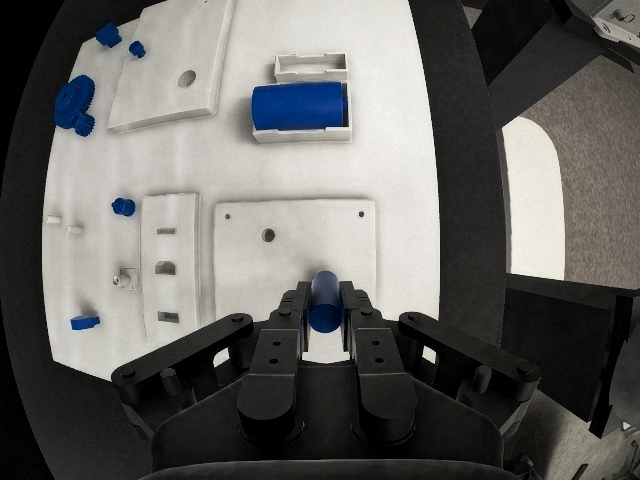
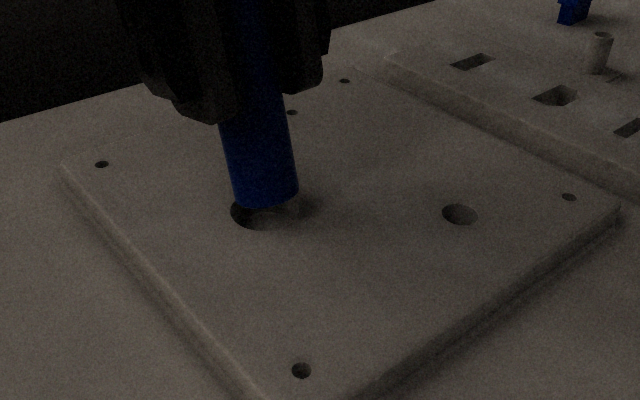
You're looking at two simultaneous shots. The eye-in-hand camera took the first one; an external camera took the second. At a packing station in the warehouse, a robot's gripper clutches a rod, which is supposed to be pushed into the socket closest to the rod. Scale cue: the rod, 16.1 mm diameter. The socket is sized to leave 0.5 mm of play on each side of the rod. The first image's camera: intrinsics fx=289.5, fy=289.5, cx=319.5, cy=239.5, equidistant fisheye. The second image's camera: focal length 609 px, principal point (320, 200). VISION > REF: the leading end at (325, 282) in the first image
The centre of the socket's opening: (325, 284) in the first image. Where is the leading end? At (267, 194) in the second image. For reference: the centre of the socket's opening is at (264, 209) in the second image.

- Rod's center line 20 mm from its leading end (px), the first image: (325, 295)
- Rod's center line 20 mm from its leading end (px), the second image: (251, 117)
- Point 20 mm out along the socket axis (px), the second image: (262, 140)
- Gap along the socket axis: 5.7 mm
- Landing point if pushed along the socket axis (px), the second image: (268, 212)
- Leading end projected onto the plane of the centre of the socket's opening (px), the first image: (325, 281)
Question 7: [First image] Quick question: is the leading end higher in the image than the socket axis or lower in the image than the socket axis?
Higher
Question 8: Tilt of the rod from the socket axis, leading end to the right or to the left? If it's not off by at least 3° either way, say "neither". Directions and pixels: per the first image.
neither
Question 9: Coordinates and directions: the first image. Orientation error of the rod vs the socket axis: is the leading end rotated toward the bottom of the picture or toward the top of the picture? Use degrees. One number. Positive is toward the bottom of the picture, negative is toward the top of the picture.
-14
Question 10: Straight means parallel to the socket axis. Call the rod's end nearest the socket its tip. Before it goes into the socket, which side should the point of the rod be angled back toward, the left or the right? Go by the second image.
It should be angled back toward the left.
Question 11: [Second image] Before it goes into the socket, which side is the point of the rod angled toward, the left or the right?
It's angled toward the right.
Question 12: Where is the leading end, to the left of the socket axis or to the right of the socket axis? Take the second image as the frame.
Right
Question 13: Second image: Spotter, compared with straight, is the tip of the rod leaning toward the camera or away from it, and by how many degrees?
Toward the camera, 11°
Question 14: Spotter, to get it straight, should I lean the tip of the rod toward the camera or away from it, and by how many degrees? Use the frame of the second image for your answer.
Away from the camera, 11°
